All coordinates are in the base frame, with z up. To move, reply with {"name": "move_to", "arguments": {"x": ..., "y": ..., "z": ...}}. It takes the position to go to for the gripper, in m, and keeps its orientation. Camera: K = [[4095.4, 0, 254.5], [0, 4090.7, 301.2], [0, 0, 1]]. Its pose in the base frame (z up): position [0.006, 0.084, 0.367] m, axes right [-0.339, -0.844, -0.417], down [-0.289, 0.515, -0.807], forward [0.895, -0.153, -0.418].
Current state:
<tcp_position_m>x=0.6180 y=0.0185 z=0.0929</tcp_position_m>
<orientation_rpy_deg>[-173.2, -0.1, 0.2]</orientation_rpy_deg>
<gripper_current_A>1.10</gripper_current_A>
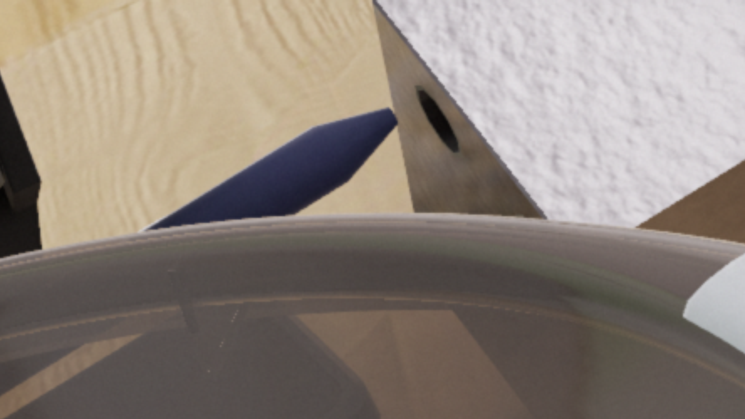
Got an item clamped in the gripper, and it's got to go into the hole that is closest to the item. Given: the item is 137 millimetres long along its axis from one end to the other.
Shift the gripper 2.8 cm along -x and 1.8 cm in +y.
{"name": "move_to", "arguments": {"x": 0.5900, "y": 0.0365, "z": 0.0929}}
